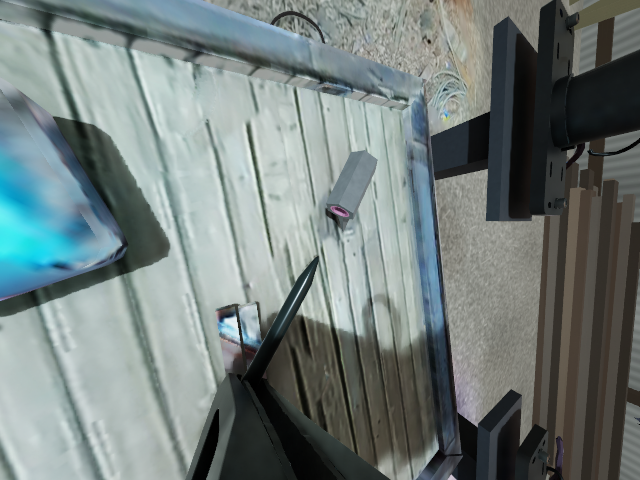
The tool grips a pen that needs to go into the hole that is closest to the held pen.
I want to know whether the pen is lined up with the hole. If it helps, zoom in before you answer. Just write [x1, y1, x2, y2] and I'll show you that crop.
[230, 160, 370, 300]
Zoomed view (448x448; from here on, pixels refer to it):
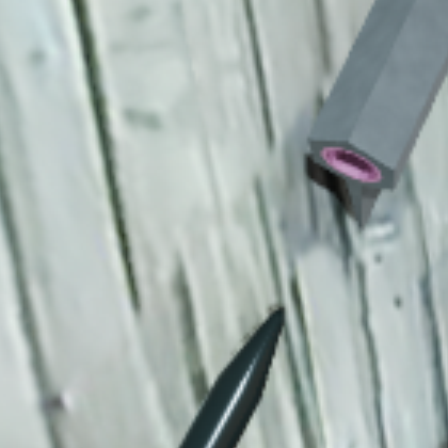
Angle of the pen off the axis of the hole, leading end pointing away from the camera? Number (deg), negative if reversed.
-4
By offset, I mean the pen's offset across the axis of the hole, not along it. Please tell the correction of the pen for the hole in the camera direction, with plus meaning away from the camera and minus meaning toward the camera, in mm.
+3 mm
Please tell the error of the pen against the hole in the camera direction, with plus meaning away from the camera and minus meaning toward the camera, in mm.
-3 mm
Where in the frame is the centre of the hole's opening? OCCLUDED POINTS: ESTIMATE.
(351, 165)
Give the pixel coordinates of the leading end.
(283, 305)
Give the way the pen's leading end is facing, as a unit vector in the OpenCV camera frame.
[0.48, -0.87, 0.11]
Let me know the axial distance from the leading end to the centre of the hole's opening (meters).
0.026
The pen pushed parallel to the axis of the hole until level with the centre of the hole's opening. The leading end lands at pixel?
(353, 158)
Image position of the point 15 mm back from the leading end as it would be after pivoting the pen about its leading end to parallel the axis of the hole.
(240, 396)
